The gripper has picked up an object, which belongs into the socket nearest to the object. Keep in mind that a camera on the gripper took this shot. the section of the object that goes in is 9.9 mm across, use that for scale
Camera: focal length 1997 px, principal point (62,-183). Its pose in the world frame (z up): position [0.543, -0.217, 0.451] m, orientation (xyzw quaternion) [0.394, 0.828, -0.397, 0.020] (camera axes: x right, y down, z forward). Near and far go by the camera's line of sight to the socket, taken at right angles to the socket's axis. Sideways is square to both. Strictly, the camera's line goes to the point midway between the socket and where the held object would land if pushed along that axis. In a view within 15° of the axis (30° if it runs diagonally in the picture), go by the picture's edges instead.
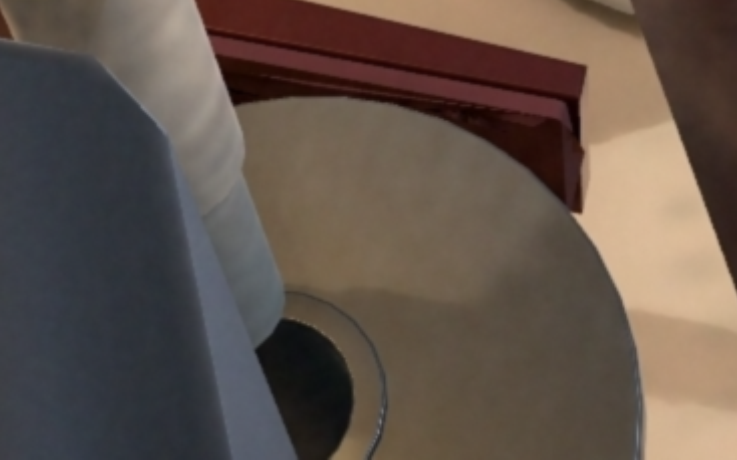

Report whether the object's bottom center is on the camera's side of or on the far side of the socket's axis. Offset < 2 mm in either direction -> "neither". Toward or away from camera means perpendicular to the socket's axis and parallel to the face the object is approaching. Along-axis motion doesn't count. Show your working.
Bottom at (223,311), socket at (261,403)
Gap along the axis ≈ 2.5 mm
Pushed straight in, it lands at (233,326)
Its miss has a component of 79.7 px away from the camera
Scale that way ≈ 11.64 px/mm
Offset = 79.7 / 11.64 = 6.8 mm
Answer: Far side

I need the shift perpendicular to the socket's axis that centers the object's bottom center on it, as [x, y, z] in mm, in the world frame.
[3.2, 6.2, 0.0]

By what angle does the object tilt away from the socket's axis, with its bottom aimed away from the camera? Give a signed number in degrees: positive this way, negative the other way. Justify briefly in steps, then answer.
If it were straight, the object would be seen about 33° from end-on
It's seen about 36° from end-on
Its back end leans 36 - 33 = 3° away from the camera, so its bottom points towards the camera
Answer: -3

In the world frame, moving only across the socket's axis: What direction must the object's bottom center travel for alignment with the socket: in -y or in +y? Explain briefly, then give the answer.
Move right ≈ -1.2 mm, along [-0.95, 0.30, 0.00]
Move away from the camera ≈ -6.8 mm, along [-0.30, -0.95, 0.00]
y: -1.2 × 0.3 + -6.8 × -0.95 = 6.1 mm
Answer: +y

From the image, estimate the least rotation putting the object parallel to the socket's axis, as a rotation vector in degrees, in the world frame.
[-1, 6, 0]

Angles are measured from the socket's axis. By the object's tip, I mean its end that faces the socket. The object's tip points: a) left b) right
a

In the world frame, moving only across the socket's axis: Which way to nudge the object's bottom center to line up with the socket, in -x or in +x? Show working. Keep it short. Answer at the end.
Move right ≈ -1.2 mm, along [-0.95, 0.30, 0.00]
Move away from the camera ≈ -6.8 mm, along [-0.30, -0.95, 0.00]
x: -1.2 × -0.95 + -6.8 × -0.3 = 3.2 mm
Answer: +x
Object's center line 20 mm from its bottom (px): (158,152)
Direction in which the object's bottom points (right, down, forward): [0.28, 0.72, 0.64]
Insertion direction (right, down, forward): [0.35, 0.64, 0.68]
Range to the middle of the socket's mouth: 15.7 cm
